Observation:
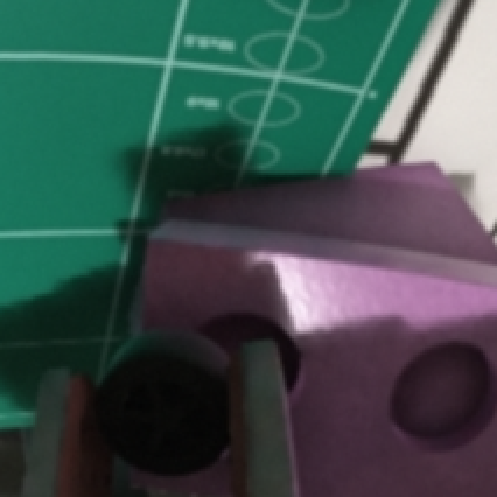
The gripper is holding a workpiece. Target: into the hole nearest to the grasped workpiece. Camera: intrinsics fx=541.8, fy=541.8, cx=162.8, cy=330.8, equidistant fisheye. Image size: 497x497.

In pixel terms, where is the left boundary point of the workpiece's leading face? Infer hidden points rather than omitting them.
(109, 374)
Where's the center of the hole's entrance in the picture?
(239, 374)
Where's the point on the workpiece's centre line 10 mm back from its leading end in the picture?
(165, 416)
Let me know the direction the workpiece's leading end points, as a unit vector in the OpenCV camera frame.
[0.18, -0.37, 0.91]
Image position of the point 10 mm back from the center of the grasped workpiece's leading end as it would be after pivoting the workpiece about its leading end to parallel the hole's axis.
(166, 413)
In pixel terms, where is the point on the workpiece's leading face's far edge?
(165, 443)
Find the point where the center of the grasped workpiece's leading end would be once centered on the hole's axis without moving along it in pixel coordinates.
(237, 406)
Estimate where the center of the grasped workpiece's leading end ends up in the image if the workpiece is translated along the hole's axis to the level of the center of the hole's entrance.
(184, 359)
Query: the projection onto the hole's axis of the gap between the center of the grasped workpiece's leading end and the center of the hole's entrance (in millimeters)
14.6 mm
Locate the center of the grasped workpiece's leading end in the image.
(174, 388)
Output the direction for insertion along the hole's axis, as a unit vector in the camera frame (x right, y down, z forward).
[0.16, -0.31, 0.94]
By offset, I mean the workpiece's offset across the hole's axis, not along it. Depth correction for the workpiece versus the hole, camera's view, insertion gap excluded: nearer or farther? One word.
farther
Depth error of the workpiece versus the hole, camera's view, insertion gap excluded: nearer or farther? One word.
nearer
